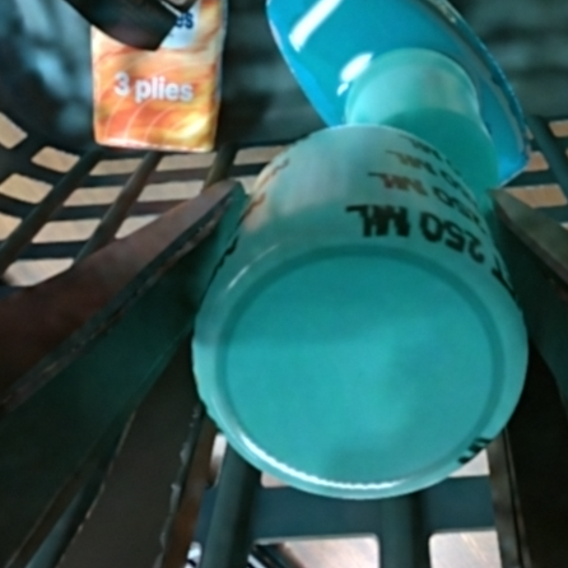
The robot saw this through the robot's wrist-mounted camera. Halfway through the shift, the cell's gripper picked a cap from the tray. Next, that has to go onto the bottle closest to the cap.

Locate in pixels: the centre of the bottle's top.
(425, 181)
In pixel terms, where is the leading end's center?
(361, 234)
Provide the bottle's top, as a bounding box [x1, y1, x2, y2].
[350, 111, 500, 242]
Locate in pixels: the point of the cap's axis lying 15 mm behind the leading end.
(360, 293)
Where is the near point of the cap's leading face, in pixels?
(349, 122)
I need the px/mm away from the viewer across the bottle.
5.5
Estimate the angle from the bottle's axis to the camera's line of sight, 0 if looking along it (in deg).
30
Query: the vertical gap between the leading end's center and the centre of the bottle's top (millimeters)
10.8
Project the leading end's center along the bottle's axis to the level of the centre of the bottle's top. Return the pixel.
(362, 194)
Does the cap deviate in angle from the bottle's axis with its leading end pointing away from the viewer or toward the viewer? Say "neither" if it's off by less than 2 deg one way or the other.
away
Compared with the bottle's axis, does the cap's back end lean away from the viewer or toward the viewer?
toward
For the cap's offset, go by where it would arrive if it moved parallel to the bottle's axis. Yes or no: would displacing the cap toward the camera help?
Yes
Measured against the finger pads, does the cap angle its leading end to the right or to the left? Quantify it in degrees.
1 deg right
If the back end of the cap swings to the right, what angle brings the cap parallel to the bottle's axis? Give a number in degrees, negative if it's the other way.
-1
